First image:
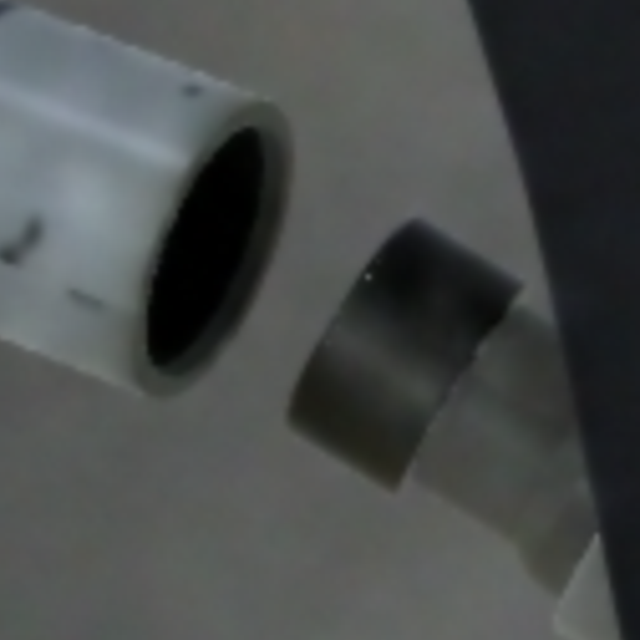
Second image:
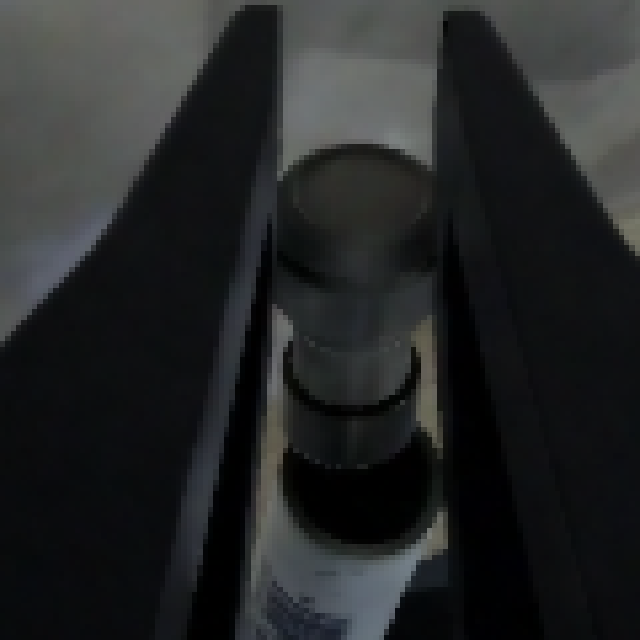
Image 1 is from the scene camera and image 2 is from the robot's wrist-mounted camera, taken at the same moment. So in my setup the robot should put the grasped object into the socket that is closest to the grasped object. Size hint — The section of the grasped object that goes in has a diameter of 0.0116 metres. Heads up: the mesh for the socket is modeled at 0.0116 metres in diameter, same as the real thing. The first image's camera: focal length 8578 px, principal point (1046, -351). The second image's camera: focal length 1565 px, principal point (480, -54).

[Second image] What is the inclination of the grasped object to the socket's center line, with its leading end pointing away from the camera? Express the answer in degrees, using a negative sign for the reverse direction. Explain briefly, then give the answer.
Leading end at (348, 417)
20 mm back along its center line: (358, 235)
If it were straight, that would be at (389, 291)
The difference has a component of 48.7 px further from the camera
At about 11.13 px/mm, that's 48.7 / 11.13 = 4.4 mm
Its back end leans asin(4.4 / 20) = 13° that way, so its leading end points nearer to the camera
So: -13
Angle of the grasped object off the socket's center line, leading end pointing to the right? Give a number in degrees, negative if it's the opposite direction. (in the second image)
11
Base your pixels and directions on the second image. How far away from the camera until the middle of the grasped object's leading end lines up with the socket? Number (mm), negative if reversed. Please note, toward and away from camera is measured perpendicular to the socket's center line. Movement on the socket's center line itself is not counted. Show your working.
The second image: leading end at (348, 417), socket at (363, 475)
The first image: leading end at (347, 319), socket at (216, 251)
Let g be the gap along the axis, d the offset away from the second image's camera, and s the offset to the right in the second image
s ≈ -2.9 mm
In the second image it looks 3.8 mm out along the axis: 0.45 g + 0.89 d + 0.02 s = 3.8
In the first image it looks 6.7 mm out along the axis: 0.93 g + 0.08 d - 0.36 s = 6.7
Solving: g = 6.0 mm, d = 1.3 mm
So: -1.3
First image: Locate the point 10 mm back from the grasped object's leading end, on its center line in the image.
(533, 434)
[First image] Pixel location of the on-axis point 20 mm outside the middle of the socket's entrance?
(604, 405)
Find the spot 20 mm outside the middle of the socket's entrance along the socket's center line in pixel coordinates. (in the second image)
(406, 359)
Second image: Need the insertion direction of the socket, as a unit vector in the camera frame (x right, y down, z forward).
[-0.22, 0.68, 0.70]
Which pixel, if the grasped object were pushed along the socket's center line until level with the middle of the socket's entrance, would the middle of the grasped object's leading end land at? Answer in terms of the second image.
(337, 450)
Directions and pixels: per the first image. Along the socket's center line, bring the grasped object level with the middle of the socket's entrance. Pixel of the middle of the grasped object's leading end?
(233, 274)
